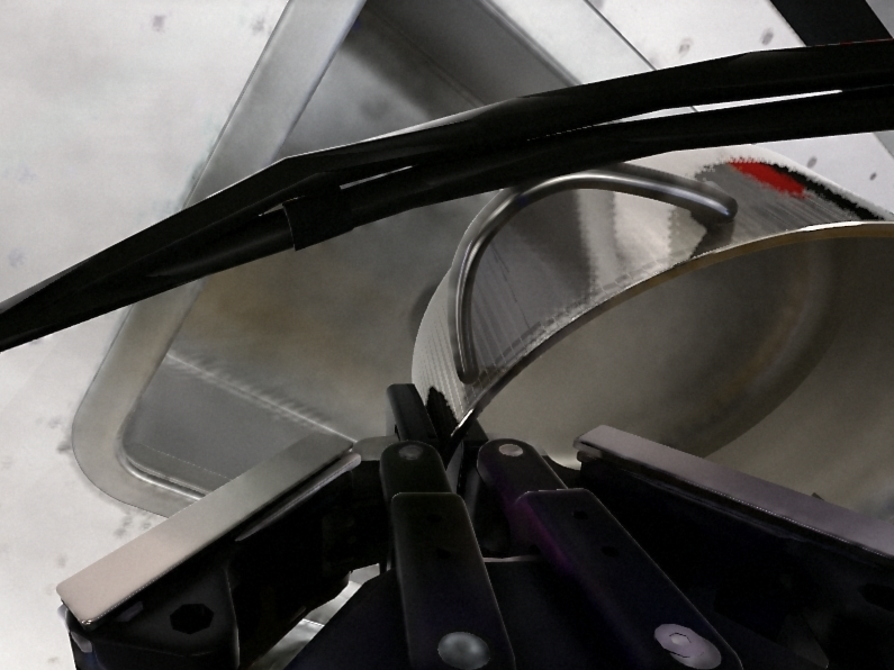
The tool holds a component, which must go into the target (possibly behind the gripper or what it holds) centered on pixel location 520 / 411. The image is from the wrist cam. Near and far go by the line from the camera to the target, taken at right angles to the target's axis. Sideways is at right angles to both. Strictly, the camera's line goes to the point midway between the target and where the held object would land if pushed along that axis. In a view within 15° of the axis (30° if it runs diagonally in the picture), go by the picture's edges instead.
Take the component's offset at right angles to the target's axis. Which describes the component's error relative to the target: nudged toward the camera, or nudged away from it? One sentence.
It's nudged toward the camera.

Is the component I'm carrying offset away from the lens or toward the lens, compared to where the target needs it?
It's offset toward the lens.

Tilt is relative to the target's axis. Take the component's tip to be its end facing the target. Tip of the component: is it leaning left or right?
Right.

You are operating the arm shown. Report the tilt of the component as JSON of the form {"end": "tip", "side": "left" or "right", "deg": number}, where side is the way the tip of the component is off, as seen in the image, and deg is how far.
{"end": "tip", "side": "right", "deg": 11}

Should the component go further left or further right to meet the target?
left

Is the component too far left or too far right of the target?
right

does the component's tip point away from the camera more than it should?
no
